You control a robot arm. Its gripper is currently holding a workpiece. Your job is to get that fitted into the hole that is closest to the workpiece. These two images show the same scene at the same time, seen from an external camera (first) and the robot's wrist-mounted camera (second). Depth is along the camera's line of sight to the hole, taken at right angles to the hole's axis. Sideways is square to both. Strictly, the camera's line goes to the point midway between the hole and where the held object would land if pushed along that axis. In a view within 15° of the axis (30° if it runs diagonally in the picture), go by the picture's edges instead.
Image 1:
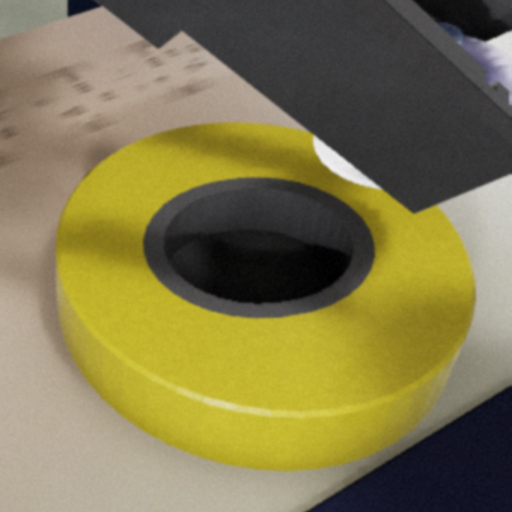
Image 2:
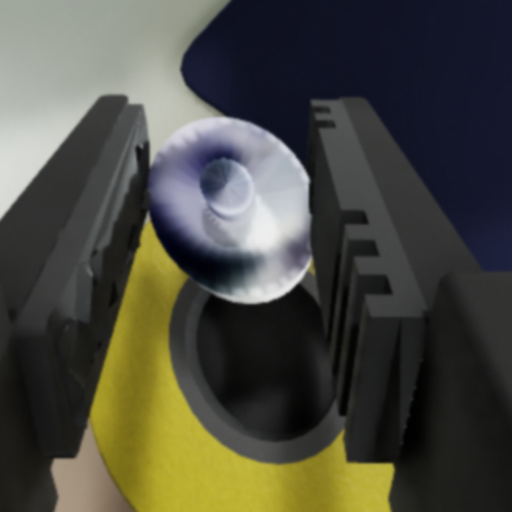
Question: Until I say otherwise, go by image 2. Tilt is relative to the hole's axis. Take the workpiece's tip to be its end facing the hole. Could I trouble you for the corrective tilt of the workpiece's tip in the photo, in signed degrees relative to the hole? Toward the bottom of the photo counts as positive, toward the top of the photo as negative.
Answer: +5°
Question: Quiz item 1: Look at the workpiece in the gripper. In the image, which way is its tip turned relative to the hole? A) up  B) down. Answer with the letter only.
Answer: A
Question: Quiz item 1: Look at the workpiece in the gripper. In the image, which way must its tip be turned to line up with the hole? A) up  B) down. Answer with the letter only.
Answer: B
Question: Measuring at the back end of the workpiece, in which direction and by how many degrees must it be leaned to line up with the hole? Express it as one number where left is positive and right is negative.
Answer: +6°
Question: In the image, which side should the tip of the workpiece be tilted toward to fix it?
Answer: Right
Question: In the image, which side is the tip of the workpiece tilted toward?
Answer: Left
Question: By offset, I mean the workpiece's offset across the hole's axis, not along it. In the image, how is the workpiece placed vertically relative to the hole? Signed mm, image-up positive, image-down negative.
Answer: +16.8 mm
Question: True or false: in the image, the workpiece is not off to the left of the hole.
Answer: False
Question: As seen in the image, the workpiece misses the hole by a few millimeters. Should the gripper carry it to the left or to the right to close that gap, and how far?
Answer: To the right, 0.8 mm
